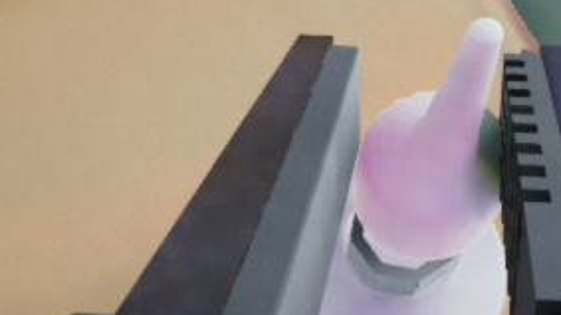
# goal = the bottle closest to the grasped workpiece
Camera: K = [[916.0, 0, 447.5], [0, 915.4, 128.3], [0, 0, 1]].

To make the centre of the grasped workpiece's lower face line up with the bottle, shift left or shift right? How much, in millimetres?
left, 0.8 mm
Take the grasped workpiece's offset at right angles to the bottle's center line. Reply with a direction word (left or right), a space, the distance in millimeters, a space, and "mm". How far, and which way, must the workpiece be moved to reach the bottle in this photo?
left 0.8 mm
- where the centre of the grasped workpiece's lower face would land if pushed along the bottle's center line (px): (422, 198)
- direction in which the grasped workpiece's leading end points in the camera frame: [-0.16, 0.44, 0.88]
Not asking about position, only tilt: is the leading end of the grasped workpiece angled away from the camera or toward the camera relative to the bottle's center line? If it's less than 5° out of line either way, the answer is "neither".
neither
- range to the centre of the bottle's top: 10.4 cm
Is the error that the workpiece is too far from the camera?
Yes
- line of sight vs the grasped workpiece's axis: 24°
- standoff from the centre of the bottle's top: 1.5 mm
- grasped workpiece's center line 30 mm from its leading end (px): (470, 58)
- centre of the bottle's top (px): (405, 227)
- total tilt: 1°
